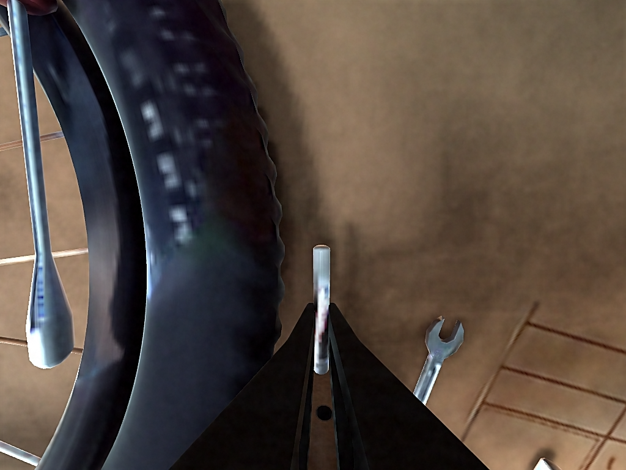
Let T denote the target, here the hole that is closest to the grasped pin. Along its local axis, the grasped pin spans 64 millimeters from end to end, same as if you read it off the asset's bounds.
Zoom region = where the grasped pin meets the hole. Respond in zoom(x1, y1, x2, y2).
zoom(230, 280, 370, 420)
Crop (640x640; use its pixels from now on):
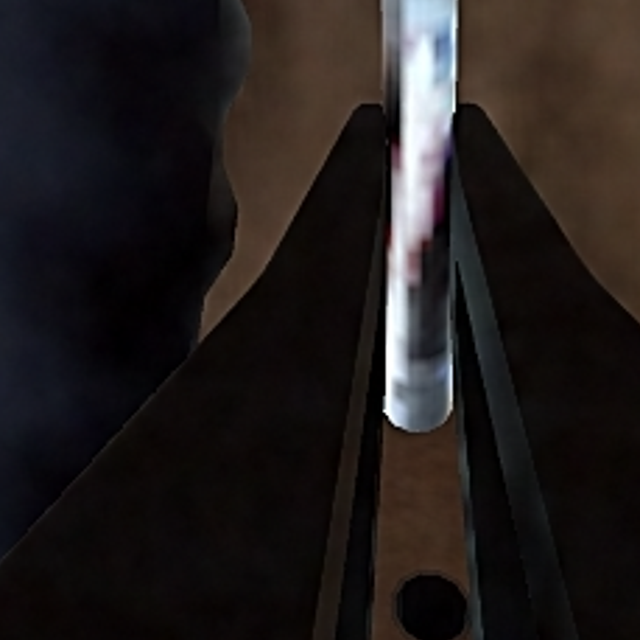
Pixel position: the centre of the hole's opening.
x=431, y=607
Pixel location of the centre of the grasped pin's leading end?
x=417, y=411
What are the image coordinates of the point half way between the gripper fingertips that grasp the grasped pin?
x=417, y=149
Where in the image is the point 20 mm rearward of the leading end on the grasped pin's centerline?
x=418, y=251
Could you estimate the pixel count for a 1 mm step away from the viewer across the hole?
8.5
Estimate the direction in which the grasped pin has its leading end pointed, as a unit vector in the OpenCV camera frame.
[0.01, 0.97, 0.24]
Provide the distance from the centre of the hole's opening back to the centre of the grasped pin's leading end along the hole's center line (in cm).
2.3 cm
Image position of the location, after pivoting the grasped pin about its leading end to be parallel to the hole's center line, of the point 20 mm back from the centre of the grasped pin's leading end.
x=431, y=243
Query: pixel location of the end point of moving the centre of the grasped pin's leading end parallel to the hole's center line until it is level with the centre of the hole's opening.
x=403, y=589
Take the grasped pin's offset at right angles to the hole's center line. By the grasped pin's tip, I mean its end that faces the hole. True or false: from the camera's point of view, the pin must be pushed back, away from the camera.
False
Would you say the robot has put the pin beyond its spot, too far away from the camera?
Yes
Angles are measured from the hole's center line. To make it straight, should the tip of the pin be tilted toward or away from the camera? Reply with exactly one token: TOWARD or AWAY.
TOWARD
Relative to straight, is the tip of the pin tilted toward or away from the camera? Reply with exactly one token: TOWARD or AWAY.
AWAY
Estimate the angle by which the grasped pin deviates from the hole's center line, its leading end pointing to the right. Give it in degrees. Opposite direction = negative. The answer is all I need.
4
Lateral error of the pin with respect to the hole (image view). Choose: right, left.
Left
